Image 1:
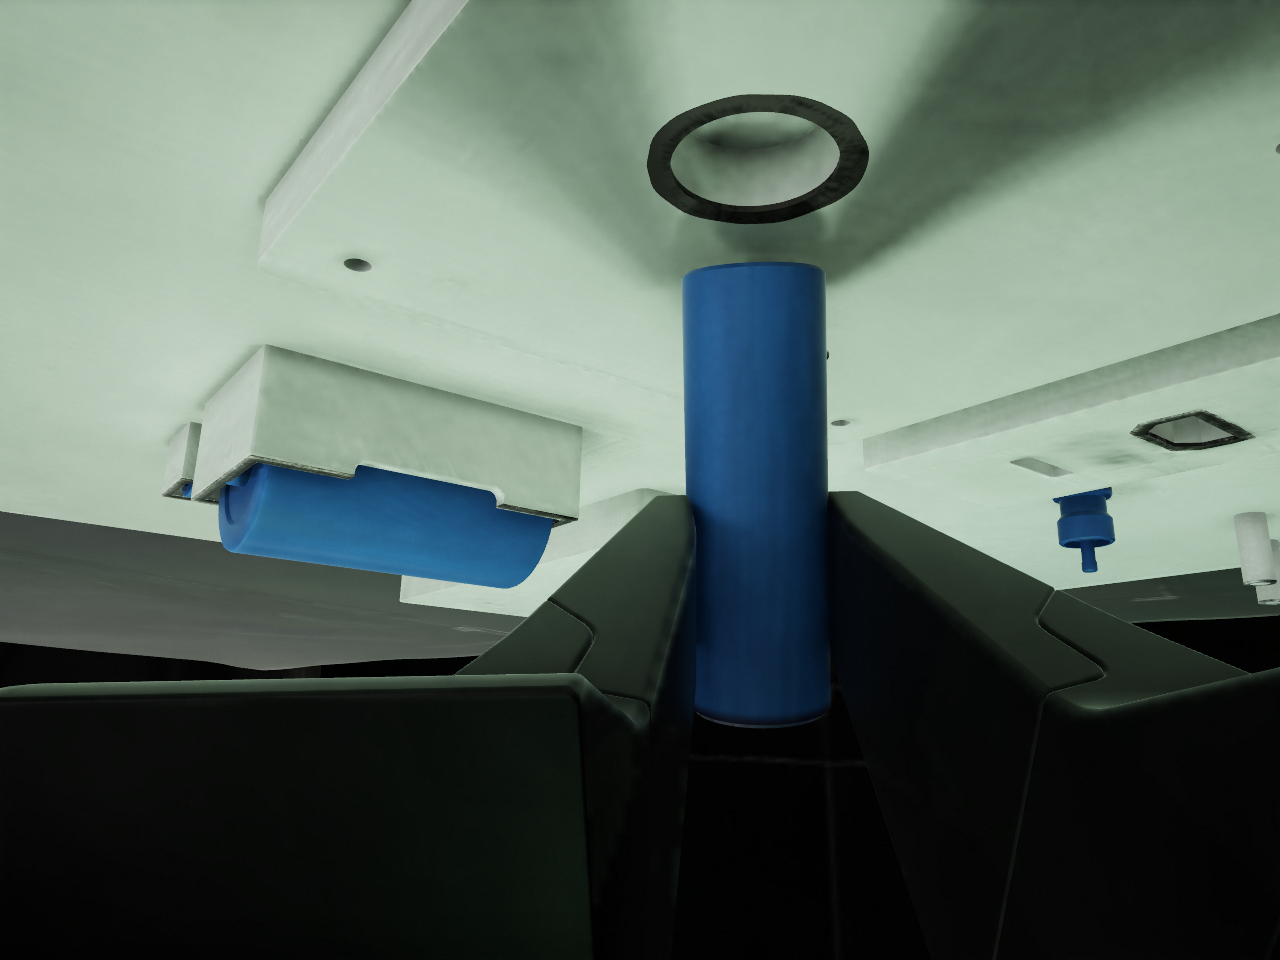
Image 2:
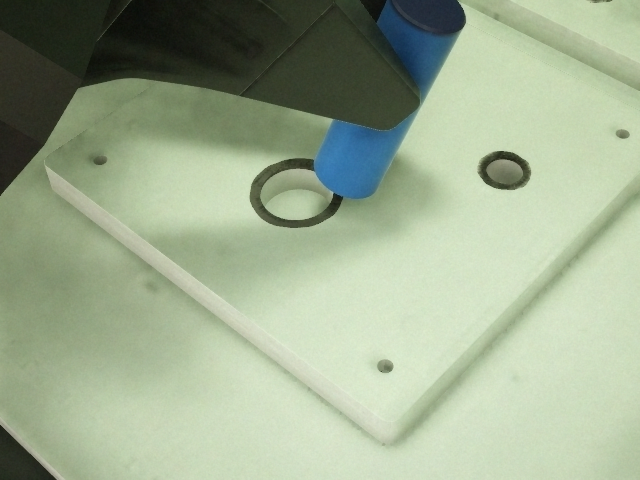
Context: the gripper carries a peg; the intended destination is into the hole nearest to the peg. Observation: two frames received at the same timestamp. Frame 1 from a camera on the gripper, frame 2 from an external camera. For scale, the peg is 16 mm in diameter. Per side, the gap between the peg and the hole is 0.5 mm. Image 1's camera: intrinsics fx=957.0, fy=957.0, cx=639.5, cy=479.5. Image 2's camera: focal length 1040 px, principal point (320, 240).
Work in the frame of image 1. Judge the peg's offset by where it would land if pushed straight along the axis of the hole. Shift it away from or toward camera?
Toward

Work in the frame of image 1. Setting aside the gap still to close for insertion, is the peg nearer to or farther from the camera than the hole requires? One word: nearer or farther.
farther

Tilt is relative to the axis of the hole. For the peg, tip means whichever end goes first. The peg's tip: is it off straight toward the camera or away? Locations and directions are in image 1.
Toward, by 20°.
